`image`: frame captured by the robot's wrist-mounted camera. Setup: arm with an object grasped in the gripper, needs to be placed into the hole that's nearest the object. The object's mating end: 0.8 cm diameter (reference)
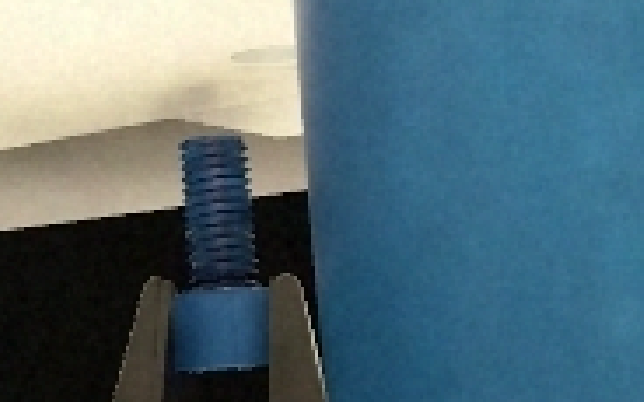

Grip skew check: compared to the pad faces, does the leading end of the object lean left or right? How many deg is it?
2.5° left

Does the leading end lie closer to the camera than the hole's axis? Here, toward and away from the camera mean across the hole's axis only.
No

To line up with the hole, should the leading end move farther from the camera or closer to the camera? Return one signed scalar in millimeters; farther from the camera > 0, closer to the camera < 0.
-5
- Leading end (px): (213, 143)
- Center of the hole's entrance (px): (270, 56)
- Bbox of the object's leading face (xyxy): [179, 135, 247, 150]
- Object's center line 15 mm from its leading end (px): (223, 273)
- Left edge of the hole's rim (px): (230, 59)
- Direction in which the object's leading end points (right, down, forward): [-0.07, -0.94, 0.32]
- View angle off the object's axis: 77.6°
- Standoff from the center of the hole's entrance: 9 mm
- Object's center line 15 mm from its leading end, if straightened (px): (222, 273)
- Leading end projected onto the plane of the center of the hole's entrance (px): (208, 70)
